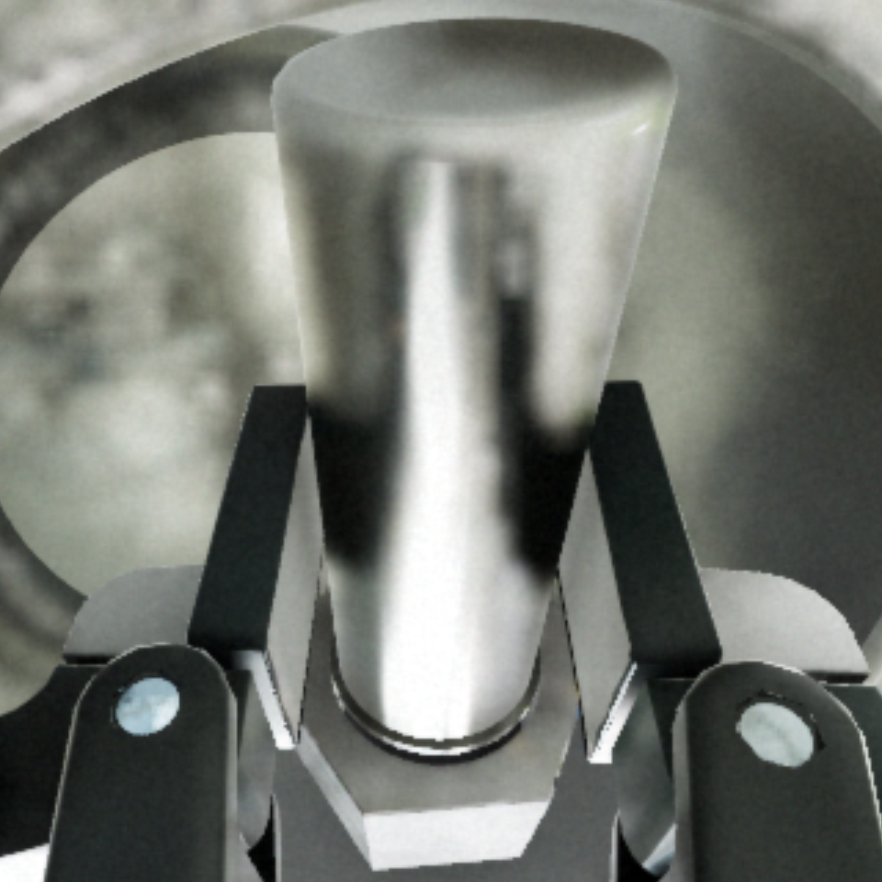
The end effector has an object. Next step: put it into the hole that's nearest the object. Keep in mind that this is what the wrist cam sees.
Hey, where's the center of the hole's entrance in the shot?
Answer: (435, 661)

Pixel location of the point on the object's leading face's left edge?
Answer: (331, 649)

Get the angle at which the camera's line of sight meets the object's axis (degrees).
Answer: 33°

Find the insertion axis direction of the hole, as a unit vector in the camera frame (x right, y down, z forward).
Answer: [0.05, 0.59, 0.81]

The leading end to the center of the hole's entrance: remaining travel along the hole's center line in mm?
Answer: 4.2 mm

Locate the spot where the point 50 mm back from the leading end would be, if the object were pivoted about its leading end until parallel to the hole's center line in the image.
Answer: (448, 438)

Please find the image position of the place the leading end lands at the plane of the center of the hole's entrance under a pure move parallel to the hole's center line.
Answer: (433, 669)

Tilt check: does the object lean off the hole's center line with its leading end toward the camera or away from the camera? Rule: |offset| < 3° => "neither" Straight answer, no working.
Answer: toward

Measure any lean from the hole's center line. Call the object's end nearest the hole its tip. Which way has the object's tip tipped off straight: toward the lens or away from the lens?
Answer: Toward the lens, by 6°.

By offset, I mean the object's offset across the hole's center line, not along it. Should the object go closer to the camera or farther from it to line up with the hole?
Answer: Farther

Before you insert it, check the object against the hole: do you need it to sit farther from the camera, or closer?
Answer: Farther

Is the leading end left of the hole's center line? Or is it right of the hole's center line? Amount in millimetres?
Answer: left, 0.3 mm

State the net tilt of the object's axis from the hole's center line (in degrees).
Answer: 6°
